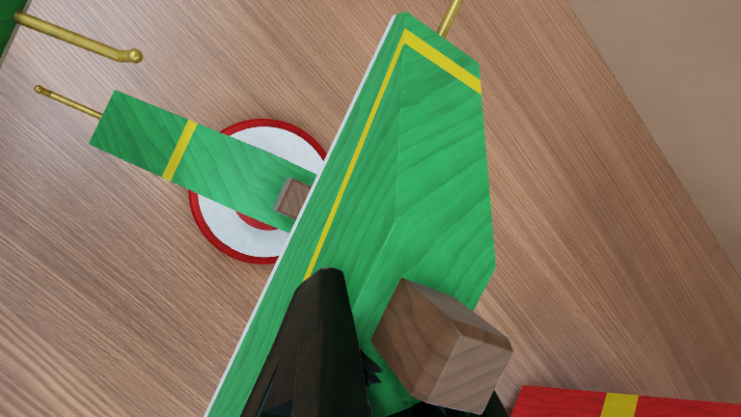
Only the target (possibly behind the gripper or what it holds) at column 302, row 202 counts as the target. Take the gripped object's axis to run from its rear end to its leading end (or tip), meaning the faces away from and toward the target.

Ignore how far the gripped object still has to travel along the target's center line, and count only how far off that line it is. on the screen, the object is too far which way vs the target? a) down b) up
a
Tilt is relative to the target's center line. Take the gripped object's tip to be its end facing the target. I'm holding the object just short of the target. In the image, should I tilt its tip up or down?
Down
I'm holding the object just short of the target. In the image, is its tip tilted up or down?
Up
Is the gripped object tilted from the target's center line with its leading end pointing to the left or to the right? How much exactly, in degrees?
Left, 6.1°
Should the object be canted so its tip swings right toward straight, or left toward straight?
Right
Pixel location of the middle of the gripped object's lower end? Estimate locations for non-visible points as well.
(333, 240)
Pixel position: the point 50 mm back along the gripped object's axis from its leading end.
(413, 318)
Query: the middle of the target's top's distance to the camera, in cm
17.1 cm
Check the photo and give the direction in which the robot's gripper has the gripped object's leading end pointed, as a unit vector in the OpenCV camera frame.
[-0.38, -0.25, 0.89]
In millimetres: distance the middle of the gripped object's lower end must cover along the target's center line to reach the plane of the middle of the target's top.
Unclear when looking along the axis: probably 24 to 42 mm. A look from the side would settle it.
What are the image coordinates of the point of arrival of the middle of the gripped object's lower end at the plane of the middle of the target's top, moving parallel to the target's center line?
(312, 227)
